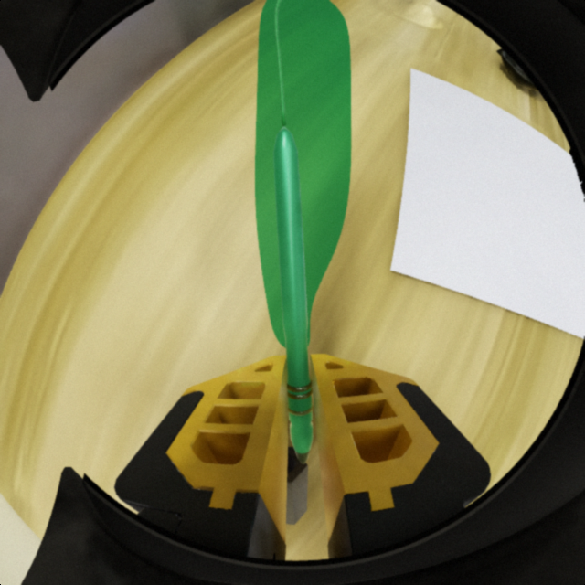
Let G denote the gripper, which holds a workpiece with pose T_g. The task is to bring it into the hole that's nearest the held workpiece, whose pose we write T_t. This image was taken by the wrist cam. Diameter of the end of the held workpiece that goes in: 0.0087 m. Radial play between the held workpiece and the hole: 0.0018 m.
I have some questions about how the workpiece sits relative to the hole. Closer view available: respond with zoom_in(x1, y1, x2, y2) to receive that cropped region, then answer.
zoom_in(220, 380, 350, 510)
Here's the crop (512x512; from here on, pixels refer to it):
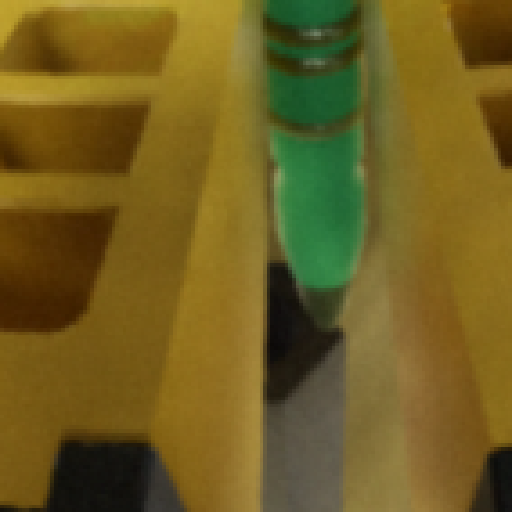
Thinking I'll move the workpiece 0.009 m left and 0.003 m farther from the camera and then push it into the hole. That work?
No. Tilt the workpiece's tail end 9.6 deg closer to the camera, pivoting on its leading end. Then make that move, and push it straight in.
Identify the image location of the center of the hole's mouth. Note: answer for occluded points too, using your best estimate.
(241, 326)
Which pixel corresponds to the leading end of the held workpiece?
(327, 326)
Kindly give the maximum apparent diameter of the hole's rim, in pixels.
112 px
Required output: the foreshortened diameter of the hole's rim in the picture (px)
87 px
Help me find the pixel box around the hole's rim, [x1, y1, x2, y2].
[185, 283, 298, 371]
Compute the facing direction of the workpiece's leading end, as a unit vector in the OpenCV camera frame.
[0.06, 0.98, 0.21]
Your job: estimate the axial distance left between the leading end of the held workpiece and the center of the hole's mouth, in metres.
0.003 m
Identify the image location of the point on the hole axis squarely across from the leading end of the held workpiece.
(240, 310)
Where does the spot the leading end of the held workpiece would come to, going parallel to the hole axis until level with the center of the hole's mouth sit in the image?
(327, 341)
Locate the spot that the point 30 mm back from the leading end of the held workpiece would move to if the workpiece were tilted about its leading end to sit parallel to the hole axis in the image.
(326, 140)
